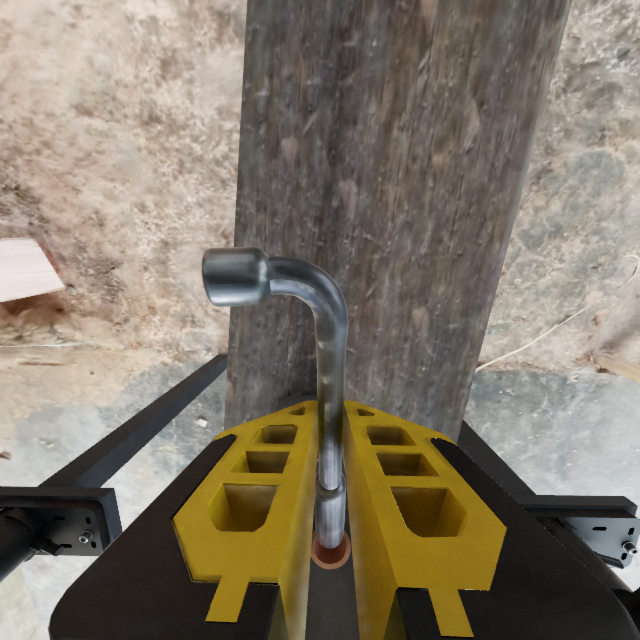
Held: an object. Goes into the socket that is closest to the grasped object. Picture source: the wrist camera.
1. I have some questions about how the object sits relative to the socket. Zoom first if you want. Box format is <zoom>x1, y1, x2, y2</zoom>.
<zoom>230, 390, 440, 600</zoom>
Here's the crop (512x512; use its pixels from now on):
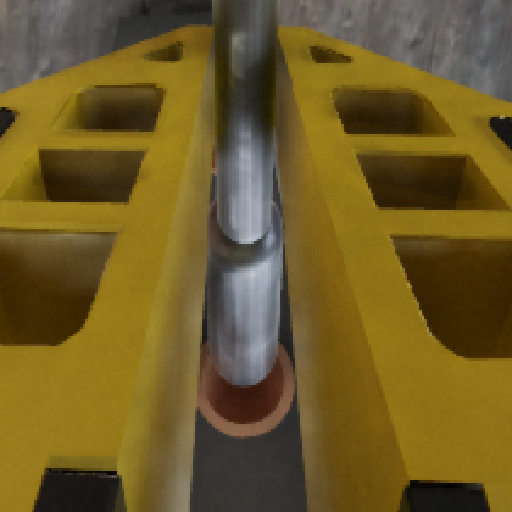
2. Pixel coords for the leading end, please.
x=243, y=344
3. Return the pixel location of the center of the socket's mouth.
x=243, y=376
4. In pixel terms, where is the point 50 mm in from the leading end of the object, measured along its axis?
x=239, y=174
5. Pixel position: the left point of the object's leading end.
x=208, y=343
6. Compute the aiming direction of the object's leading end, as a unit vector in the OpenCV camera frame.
[0.03, 0.92, 0.39]
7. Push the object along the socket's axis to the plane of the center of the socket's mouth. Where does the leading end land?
x=243, y=353
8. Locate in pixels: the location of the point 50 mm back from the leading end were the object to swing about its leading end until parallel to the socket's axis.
x=242, y=122
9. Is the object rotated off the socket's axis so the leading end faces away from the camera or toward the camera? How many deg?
away, 13°
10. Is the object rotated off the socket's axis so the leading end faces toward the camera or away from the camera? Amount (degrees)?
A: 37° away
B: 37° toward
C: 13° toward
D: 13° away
D
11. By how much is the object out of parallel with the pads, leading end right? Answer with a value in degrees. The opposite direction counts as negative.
+1
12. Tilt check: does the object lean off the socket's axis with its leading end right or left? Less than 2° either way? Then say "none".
none
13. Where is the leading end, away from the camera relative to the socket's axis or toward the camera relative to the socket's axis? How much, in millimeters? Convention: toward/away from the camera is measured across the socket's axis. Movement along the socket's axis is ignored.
away, 4.1 mm
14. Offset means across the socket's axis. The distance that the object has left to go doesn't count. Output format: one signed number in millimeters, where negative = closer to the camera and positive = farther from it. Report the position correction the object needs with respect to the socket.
-4.1
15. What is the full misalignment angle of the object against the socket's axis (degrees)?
13°
